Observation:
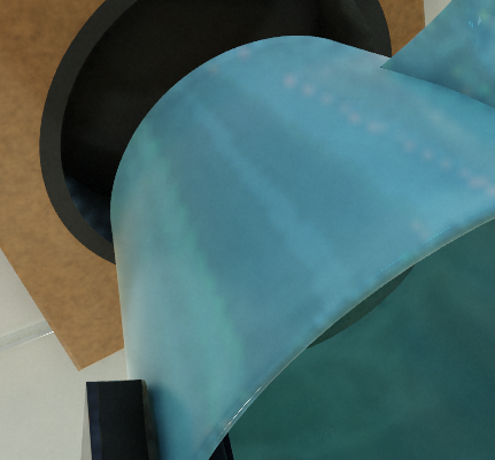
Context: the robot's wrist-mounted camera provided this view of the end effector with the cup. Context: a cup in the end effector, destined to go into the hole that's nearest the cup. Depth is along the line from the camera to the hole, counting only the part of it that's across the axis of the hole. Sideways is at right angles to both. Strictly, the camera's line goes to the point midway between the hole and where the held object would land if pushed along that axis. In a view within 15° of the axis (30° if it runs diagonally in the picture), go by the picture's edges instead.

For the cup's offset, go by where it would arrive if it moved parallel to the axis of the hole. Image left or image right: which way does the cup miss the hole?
Image left
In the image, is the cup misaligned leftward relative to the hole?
Yes
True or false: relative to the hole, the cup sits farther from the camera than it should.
True
